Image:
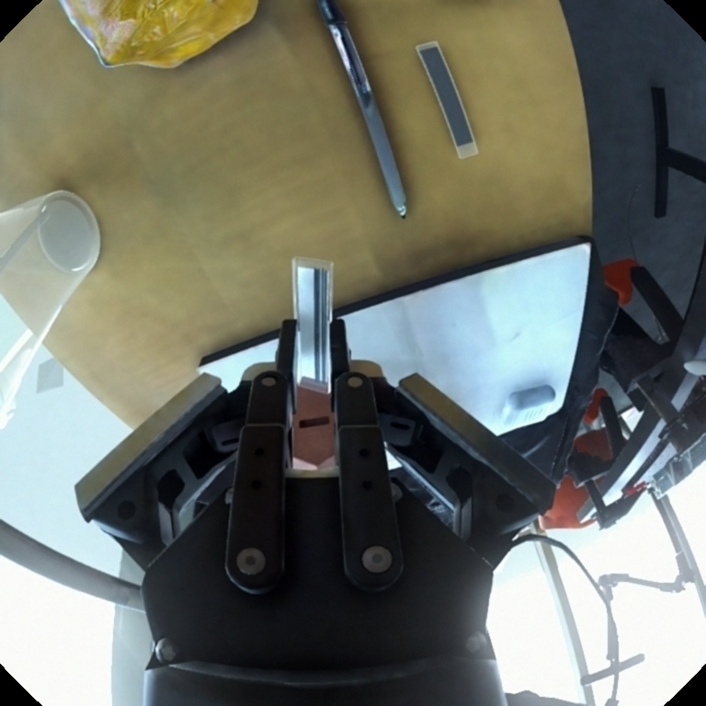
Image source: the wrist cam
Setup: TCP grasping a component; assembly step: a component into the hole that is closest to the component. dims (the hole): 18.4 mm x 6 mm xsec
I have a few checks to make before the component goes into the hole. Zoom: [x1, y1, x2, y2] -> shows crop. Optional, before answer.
[190, 280, 410, 500]
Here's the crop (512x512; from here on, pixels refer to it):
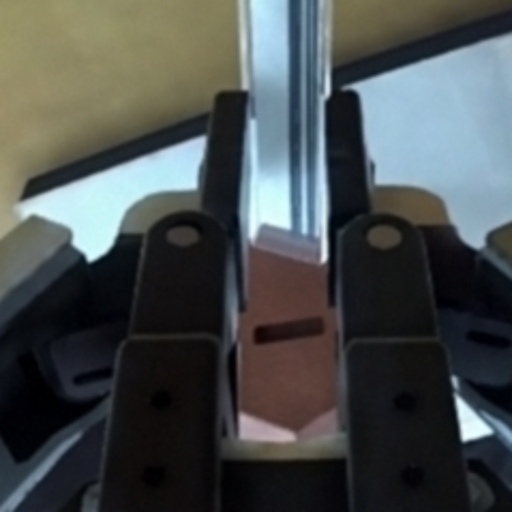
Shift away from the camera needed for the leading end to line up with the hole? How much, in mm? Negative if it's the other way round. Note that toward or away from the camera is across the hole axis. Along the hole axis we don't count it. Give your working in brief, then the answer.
Leading end at [289, 251], hole at [288, 330]
Gap along the axis ≈ 33.3 mm
Pushed straight in, it lands at [319, 339]
Its miss has a component of 18.9 px toward the camera
Scale that way ≈ 3.16 px/mm
Offset = 18.9 / 3.16 = 6.0 mm
=> 6.0
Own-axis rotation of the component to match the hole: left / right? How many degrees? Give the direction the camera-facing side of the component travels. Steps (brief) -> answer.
Across its leading end, its midline runs from [254, 241] to [324, 261]
Matched to the hole, that would run from [250, 252] to [327, 250]
So it's rolled about 24° left
=> right, 24°
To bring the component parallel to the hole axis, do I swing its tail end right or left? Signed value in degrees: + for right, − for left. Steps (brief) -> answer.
Leading end at [289, 251]
50 mm back along its center line: [284, 42]
If it were straight, that would be at [227, 58]
The difference has a component of 60.1 px right
At about 5.73 px/mm, that's 60.1 / 5.73 = 10.5 mm
Its tail end leans asin(10.5 / 50) = 12° that way, so its leading end points left
=> -12
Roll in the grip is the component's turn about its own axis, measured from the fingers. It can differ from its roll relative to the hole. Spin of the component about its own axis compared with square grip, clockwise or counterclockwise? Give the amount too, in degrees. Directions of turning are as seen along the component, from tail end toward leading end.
clockwise, 23°
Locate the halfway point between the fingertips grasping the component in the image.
[286, 134]
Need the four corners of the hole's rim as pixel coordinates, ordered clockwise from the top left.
[253, 326], [323, 315], [325, 334], [253, 345]
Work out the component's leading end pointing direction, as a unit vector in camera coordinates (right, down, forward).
[-0.06, 0.80, 0.60]
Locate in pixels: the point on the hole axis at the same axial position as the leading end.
[254, 242]
